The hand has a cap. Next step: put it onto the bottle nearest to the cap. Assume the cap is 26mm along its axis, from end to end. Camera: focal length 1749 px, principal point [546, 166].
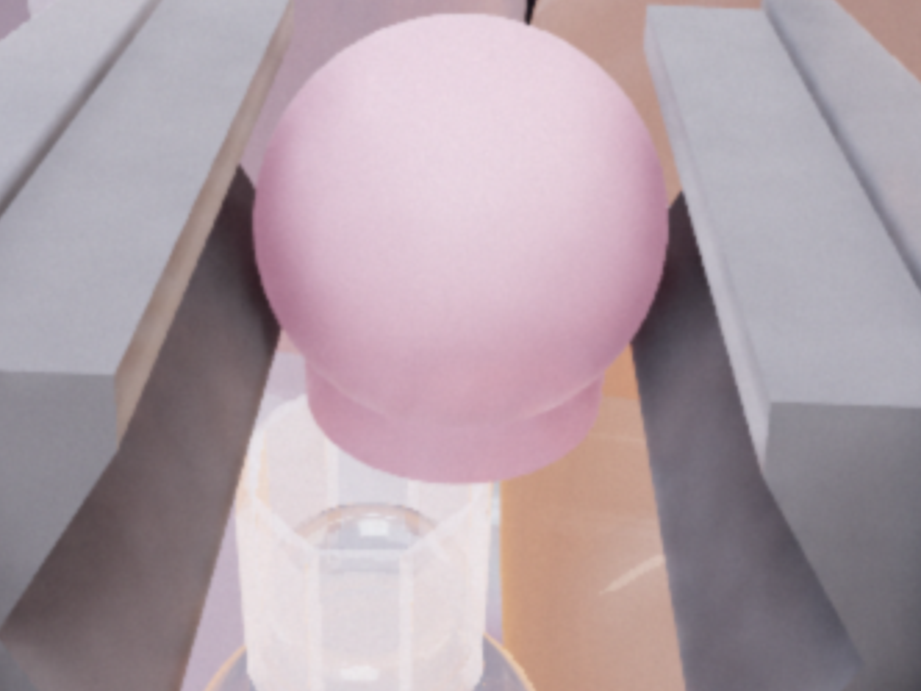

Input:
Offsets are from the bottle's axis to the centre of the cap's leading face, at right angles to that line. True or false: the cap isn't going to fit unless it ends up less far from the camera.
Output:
False
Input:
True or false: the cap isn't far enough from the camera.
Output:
True
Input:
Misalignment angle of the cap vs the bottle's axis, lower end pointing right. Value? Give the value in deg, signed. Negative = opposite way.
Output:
-1
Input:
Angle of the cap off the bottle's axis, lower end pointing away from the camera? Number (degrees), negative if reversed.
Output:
-8
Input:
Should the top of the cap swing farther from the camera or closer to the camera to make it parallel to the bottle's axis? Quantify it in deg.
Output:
Closer, 8°
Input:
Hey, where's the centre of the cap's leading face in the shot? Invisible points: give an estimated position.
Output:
[454, 388]
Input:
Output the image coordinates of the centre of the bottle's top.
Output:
[367, 465]
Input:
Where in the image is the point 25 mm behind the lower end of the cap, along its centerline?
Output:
[470, 46]
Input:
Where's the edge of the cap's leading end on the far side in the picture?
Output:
[452, 303]
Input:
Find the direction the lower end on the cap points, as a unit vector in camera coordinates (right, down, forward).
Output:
[-0.06, 0.86, 0.51]
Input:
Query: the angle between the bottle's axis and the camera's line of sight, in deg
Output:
42°
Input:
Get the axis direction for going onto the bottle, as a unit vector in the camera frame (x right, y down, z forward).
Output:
[-0.06, 0.78, 0.62]
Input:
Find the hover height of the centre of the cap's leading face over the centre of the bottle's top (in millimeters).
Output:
10.7 mm
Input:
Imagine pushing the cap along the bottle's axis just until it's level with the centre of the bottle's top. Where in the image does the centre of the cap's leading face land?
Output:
[450, 497]
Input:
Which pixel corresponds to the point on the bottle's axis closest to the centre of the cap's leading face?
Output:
[366, 356]
